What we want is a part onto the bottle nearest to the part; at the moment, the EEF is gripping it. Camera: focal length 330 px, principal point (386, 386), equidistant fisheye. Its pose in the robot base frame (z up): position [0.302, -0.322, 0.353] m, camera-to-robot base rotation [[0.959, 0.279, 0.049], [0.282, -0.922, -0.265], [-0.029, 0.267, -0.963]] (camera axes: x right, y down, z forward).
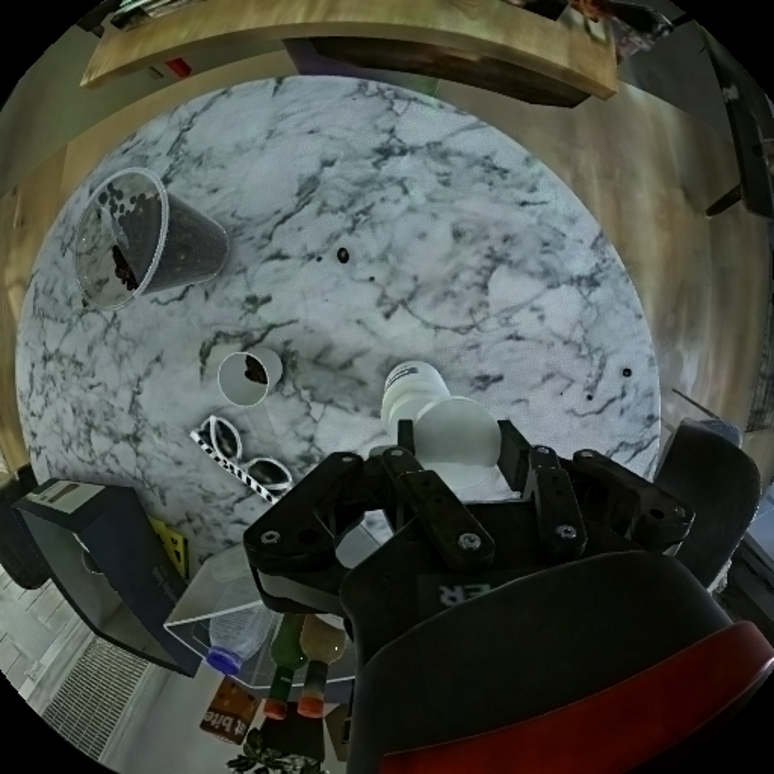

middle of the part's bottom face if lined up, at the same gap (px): (425, 454)
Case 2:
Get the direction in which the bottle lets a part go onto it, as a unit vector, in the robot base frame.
[0.00, 0.00, -1.00]
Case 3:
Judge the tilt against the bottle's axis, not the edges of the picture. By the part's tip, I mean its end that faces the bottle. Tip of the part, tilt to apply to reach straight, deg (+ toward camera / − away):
10°
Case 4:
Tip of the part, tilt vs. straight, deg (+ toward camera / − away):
-10°
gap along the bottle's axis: 34.7 mm
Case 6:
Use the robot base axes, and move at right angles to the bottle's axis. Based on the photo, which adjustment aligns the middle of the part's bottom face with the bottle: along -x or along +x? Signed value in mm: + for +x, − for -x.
-11.1
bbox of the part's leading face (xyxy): [408, 395, 495, 481]
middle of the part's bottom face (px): (452, 439)
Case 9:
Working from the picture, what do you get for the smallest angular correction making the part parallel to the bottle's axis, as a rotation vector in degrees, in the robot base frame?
[10, 3, 0]
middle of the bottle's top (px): (421, 428)
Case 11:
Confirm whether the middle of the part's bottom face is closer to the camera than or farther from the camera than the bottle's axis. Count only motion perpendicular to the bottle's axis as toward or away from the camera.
closer
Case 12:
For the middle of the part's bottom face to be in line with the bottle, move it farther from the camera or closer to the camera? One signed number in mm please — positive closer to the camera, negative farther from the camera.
-3.9
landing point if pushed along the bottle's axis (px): (443, 416)
